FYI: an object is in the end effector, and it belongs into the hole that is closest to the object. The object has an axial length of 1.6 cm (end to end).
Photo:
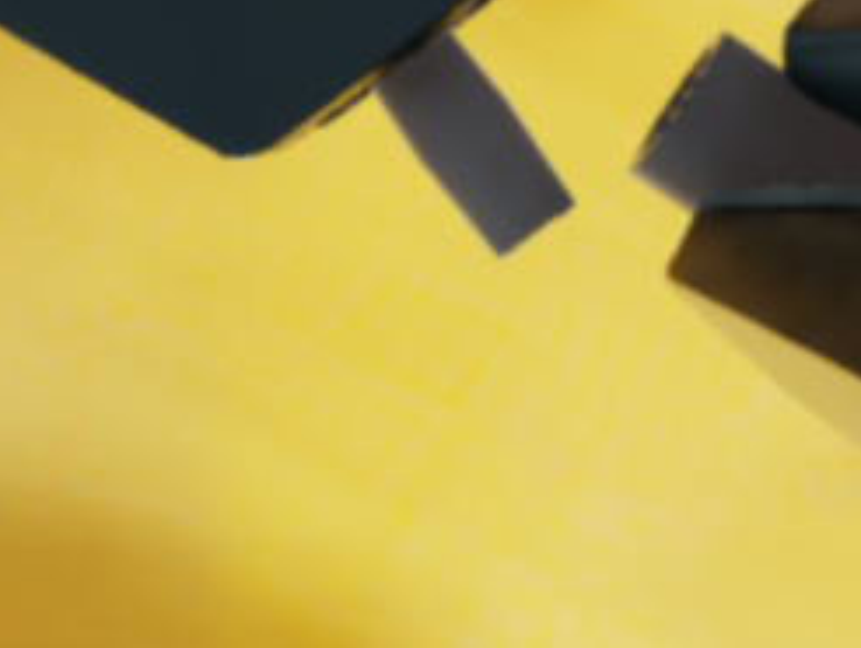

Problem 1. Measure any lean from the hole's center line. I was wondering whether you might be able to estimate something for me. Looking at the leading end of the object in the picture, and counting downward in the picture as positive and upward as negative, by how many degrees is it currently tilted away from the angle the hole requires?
+20°
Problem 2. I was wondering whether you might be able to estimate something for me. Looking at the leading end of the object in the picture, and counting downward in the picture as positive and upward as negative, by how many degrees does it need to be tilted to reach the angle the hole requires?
-20°
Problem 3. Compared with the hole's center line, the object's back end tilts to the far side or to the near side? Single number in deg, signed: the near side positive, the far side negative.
-6
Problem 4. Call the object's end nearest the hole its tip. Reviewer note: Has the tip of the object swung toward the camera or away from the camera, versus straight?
The tip has swung 6° toward the camera.
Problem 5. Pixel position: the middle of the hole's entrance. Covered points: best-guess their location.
(675, 100)
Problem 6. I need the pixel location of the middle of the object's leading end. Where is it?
(538, 232)
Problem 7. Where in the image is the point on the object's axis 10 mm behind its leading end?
(414, 64)
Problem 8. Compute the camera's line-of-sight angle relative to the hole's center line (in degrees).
86°
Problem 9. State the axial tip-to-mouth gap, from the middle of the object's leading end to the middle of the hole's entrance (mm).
2.1 mm
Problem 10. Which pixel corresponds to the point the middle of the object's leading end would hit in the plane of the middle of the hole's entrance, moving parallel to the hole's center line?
(575, 256)
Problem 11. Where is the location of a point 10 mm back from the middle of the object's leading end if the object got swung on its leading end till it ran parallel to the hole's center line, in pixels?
(363, 115)
